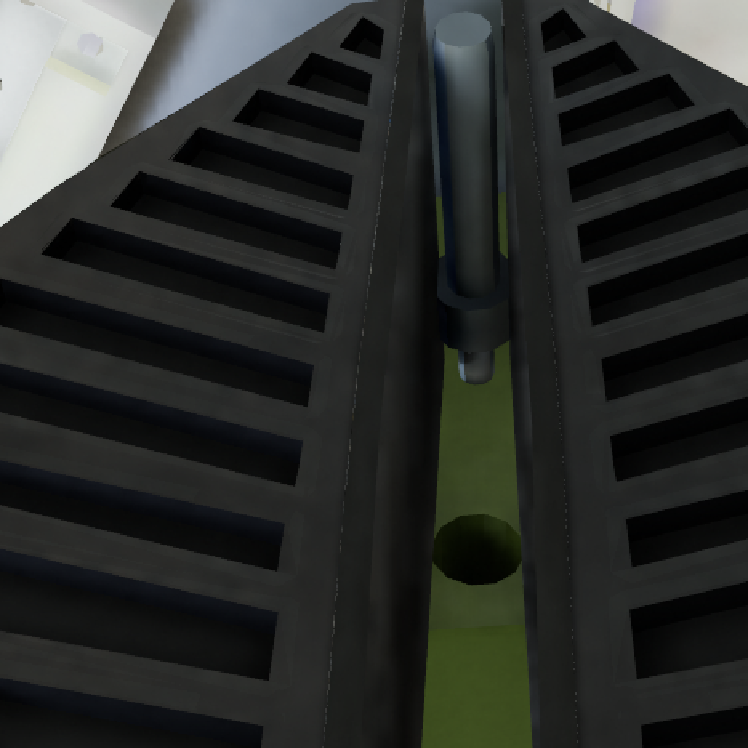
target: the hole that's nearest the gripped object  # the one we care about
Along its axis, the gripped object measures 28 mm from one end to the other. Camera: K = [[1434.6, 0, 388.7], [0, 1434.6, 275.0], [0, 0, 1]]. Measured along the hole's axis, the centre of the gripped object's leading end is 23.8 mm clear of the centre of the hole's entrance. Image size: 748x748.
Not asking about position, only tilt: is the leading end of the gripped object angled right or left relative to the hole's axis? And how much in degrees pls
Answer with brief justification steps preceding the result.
Leading end at (476, 370)
20 mm back along its center line: (469, 143)
If it were straight, that would be at (477, 113)
The difference has a component of 7.1 px left
At about 16.6 px/mm, that's 7.1 / 16.6 = 0.4 mm
Its tail end leans asin(0.4 / 20) = 1° that way, so its leading end points right
Answer: Right, 1°

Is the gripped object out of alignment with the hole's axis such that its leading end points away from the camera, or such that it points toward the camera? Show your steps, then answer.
Leading end at (476, 370)
20 mm back along its center line: (469, 143)
If it were straight, that would be at (477, 113)
The difference has a component of 26.3 px toward the camera
At about 8.01 px/mm, that's 26.3 / 8.01 = 3.3 mm
Its tail end leans asin(3.3 / 20) = 9° that way, so its leading end points away from the camera
Answer: Away

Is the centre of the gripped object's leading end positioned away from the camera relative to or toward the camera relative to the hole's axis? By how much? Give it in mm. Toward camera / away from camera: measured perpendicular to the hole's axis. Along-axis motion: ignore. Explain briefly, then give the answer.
Leading end at (476, 370), hole at (477, 548)
Gap along the axis ≈ 23.8 mm
Pushed straight in, it lands at (476, 608)
Its miss has a component of 59.9 px toward the camera
Scale that way ≈ 9.22 px/mm
Offset = 59.9 / 9.22 = 6.5 mm
Answer: Toward, 6.5 mm

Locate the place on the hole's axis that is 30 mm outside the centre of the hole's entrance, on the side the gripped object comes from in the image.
(477, 243)

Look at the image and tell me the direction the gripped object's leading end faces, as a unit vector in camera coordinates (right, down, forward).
[0.06, 0.72, 0.69]
